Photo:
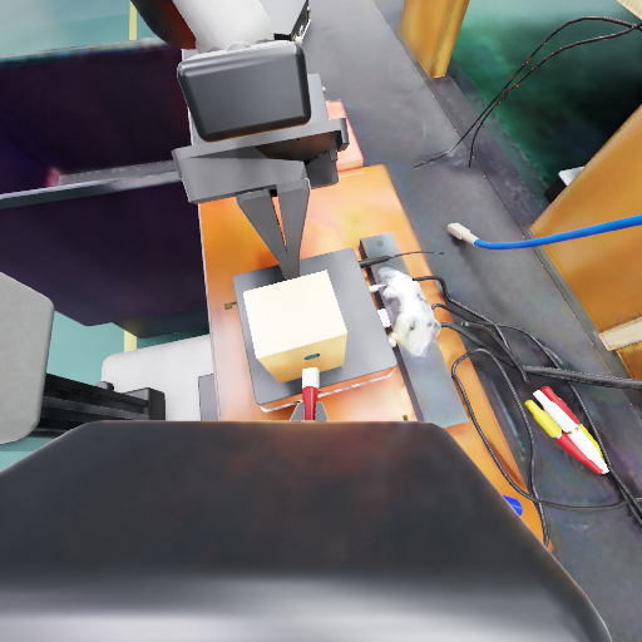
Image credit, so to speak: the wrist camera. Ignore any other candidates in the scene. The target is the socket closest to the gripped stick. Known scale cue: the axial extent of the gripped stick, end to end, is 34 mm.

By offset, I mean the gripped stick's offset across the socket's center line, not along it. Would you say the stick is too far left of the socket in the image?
Yes
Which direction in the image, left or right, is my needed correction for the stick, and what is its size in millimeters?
Right, 2.5 mm
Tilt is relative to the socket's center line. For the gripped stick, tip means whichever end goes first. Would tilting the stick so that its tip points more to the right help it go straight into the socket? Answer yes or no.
no
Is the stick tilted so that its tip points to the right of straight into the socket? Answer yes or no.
yes
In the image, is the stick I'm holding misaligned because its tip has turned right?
Yes
